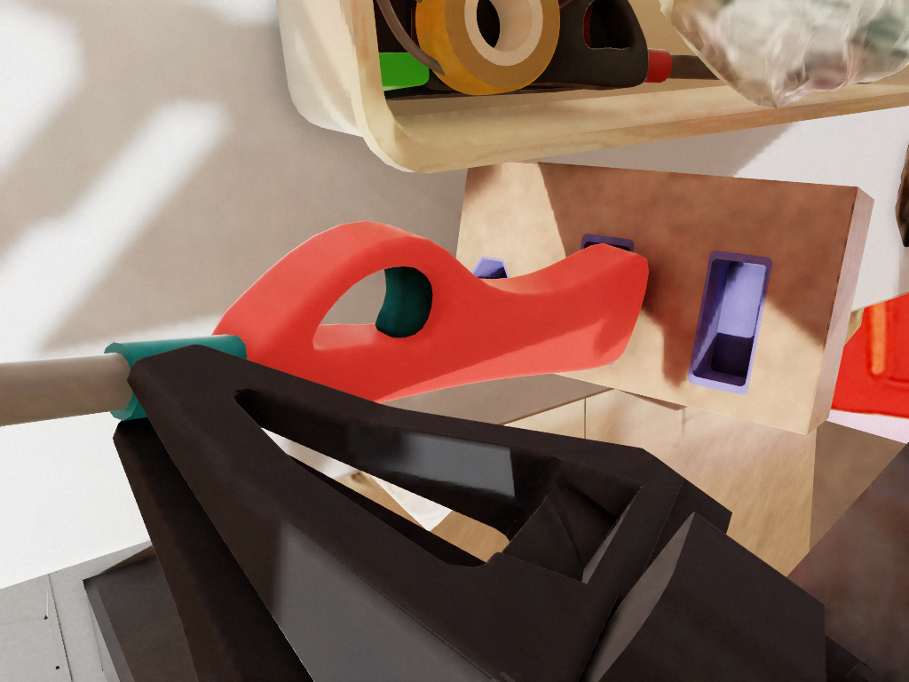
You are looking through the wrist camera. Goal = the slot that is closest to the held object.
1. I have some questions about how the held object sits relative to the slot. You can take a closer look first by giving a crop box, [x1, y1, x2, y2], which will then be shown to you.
[220, 110, 760, 650]
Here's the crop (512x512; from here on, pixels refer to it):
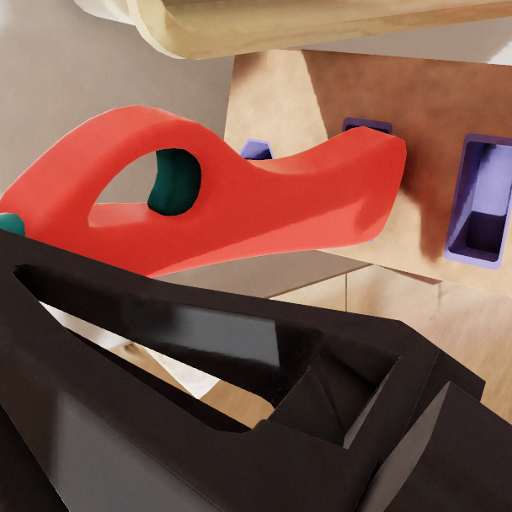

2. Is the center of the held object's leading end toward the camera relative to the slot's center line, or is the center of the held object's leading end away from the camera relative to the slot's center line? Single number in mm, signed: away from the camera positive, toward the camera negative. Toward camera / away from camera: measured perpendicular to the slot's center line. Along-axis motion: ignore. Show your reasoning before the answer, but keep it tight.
Leading end at [380, 183], slot at [358, 179]
Gap along the axis ≈ 6.4 mm
Pushed straight in, it lands at [387, 183]
Its miss has a component of 28.4 px toward the camera
Scale that way ≈ 2.73 px/mm
Offset = 28.4 / 2.73 = 10.4 mm
Answer: -10.4

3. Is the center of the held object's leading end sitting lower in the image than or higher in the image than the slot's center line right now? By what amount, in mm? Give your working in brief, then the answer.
Leading end at [380, 183], slot at [358, 179]
Gap along the axis ≈ 6.4 mm
Pushed straight in, it lands at [387, 183]
Its miss has a component of 4.7 px down in the image
Scale that way ≈ 2.91 px/mm
Offset = 4.7 / 2.91 = 1.6 mm
Answer: Lower, 1.6 mm

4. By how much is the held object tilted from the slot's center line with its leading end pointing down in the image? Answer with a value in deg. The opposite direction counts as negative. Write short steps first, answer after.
Leading end at [380, 183]
50 mm back along its center line: [297, 189]
If it were straight, that would be at [310, 185]
The difference has a component of 2.8 px down in the image
At about 3.58 px/mm, that's 2.8 / 3.58 = 0.8 mm
Its rear end leans asin(0.8 / 50) = 1° that way, so its leading end points up in the image
Answer: -1

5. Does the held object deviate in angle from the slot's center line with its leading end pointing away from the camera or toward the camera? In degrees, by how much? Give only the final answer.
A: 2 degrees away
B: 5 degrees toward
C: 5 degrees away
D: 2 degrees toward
B

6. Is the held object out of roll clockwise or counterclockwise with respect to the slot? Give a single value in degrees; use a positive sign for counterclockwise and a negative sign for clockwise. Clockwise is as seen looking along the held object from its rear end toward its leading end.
-8

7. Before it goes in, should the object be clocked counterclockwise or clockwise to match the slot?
counterclockwise
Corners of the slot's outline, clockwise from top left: [346, 123], [389, 129], [372, 235], [330, 226]
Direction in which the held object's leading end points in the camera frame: [0.63, -0.07, 0.77]
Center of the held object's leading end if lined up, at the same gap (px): [351, 179]
